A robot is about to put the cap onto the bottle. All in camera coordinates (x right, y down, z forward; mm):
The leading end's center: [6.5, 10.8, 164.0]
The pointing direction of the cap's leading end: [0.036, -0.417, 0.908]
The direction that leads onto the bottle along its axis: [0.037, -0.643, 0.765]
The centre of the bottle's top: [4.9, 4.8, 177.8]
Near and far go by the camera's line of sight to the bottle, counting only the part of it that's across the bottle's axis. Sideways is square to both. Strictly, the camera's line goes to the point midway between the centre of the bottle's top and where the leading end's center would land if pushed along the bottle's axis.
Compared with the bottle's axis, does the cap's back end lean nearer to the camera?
Yes
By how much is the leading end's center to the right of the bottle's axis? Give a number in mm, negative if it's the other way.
2.2
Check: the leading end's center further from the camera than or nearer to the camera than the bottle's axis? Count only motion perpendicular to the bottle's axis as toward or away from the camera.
Nearer
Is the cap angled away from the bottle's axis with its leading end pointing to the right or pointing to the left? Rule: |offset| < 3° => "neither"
neither
